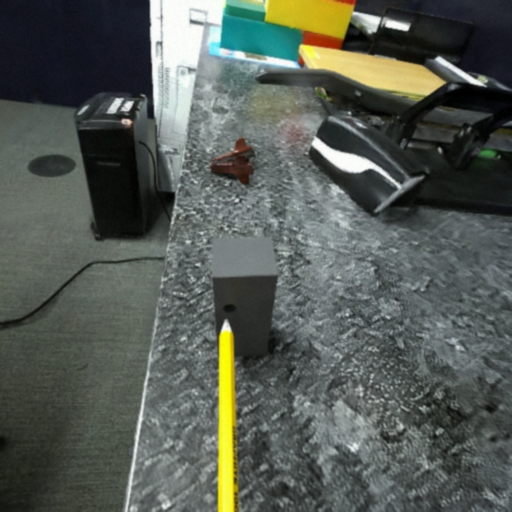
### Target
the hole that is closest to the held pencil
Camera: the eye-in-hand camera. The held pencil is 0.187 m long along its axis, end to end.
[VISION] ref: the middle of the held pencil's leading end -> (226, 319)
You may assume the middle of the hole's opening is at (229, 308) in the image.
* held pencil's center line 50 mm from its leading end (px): (227, 404)
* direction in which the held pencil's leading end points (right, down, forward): [-0.08, -0.64, 0.76]
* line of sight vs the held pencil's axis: 51 degrees
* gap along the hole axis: 4.8 mm
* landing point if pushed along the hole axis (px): (226, 312)
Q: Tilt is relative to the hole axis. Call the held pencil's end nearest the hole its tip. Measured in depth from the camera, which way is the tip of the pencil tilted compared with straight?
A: Away from the camera
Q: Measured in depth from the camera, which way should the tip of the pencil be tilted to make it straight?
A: Toward the camera
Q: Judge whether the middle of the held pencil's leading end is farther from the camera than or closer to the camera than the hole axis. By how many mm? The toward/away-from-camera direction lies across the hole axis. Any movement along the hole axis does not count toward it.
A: farther, 4.2 mm
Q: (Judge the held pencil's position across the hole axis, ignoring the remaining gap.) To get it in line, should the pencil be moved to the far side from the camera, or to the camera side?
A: To the camera side, 4.2 mm.
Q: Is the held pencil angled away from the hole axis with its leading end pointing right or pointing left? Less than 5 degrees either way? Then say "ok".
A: ok
